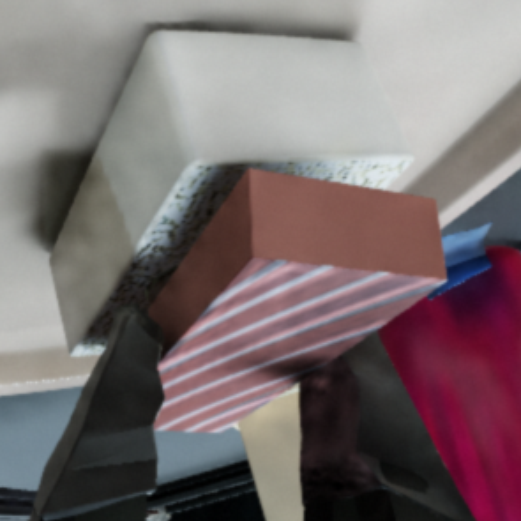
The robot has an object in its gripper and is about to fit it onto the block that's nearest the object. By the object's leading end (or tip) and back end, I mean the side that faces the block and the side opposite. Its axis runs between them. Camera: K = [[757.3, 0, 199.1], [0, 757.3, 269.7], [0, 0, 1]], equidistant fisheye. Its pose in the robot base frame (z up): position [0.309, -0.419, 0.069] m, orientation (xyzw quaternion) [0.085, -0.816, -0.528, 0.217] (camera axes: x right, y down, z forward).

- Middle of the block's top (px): (215, 279)
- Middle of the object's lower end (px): (228, 309)
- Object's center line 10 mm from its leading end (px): (232, 371)
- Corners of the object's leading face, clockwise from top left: (246, 166), (437, 198), (220, 382), (101, 375)
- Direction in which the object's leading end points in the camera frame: [-0.03, -0.91, 0.42]
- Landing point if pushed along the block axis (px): (215, 263)

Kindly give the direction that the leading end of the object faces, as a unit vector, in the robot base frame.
[-0.24, -0.03, -0.97]

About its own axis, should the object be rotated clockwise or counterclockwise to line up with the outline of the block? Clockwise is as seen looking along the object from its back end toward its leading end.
Clockwise

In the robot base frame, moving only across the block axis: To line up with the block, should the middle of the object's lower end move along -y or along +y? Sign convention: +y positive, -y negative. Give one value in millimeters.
7.1

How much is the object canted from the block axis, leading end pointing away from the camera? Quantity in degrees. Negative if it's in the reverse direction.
5

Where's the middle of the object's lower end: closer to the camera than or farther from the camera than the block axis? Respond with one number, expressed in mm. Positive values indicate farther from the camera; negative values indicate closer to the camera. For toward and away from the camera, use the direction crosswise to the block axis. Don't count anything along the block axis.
-7.7

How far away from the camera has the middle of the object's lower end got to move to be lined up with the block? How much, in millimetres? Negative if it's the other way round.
7.7

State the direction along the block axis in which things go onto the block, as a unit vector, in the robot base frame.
[0.00, 0.00, -1.00]

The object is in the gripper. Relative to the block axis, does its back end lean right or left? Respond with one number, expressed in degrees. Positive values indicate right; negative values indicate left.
-13
